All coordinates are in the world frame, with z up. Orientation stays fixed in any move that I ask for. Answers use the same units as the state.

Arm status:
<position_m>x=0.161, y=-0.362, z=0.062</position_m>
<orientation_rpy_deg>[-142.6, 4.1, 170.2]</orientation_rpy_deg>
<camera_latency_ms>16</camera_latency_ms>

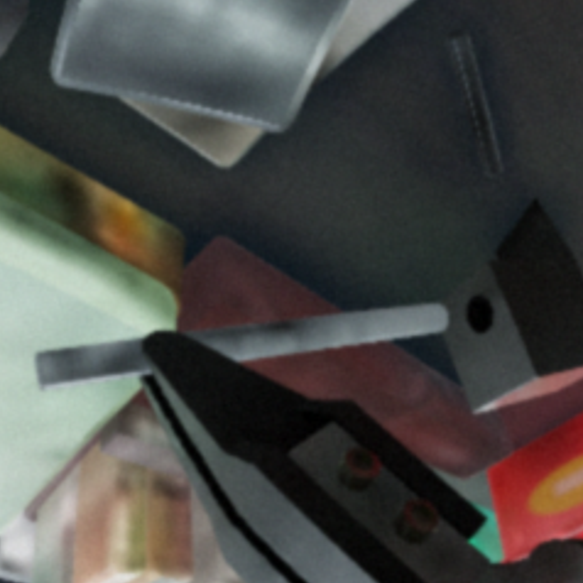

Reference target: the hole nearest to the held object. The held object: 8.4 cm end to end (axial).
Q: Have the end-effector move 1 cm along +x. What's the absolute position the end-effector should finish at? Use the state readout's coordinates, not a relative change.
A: x=0.171, y=-0.362, z=0.062
